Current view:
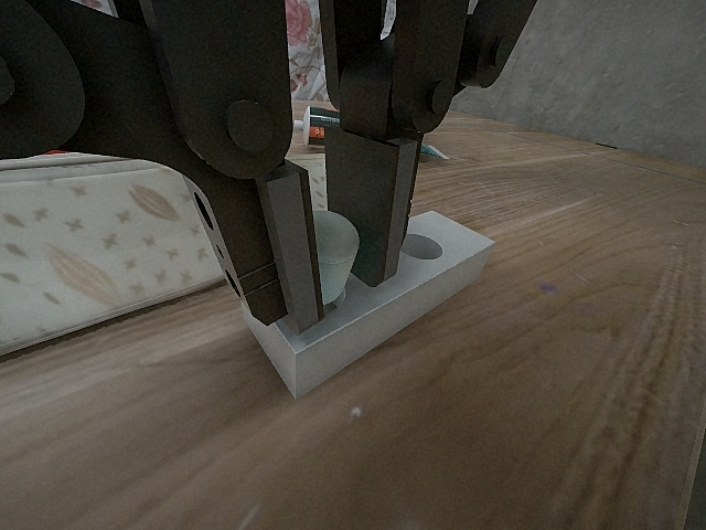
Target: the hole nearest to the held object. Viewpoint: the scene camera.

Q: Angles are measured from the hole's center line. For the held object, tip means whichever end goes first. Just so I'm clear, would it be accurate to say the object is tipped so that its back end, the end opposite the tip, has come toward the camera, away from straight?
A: Yes

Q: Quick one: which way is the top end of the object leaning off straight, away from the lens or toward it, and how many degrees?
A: Toward the lens, 20°

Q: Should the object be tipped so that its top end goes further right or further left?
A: left

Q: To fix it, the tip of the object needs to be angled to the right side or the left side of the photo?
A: It needs to be angled to the right side.
